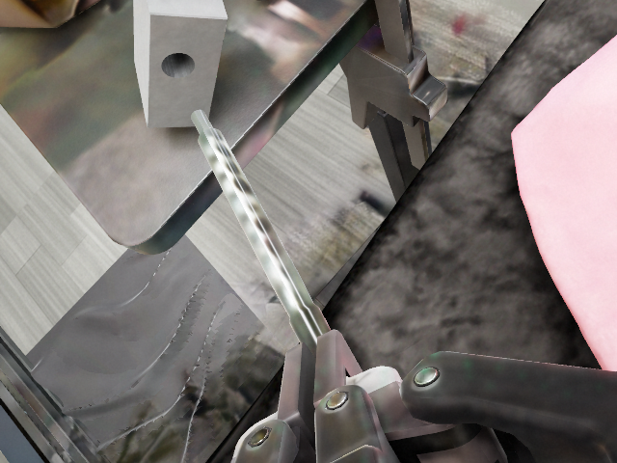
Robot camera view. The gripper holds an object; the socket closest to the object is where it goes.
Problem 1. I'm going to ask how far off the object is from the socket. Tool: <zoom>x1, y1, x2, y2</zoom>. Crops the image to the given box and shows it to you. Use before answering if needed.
<zoom>80, 20, 270, 210</zoom>
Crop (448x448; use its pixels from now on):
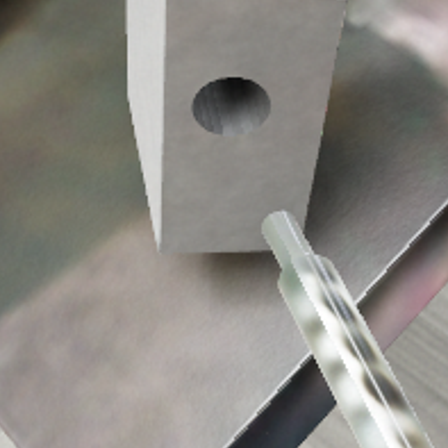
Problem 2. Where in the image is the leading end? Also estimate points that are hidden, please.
x=278, y=224
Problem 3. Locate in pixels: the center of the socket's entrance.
x=231, y=107
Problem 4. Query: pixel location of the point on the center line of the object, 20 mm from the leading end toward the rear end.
x=322, y=307
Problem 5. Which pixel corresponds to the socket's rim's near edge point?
x=224, y=77
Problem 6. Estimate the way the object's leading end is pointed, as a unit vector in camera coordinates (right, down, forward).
[-0.46, -0.79, 0.39]
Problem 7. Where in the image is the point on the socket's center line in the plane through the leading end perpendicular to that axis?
x=261, y=228
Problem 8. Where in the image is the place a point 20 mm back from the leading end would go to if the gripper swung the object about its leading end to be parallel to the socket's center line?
x=301, y=317
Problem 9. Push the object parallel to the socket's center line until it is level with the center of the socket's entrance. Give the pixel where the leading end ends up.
x=247, y=103
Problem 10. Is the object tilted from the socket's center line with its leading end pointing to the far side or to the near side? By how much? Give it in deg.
3° to the far side
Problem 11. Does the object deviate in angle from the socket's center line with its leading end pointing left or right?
left
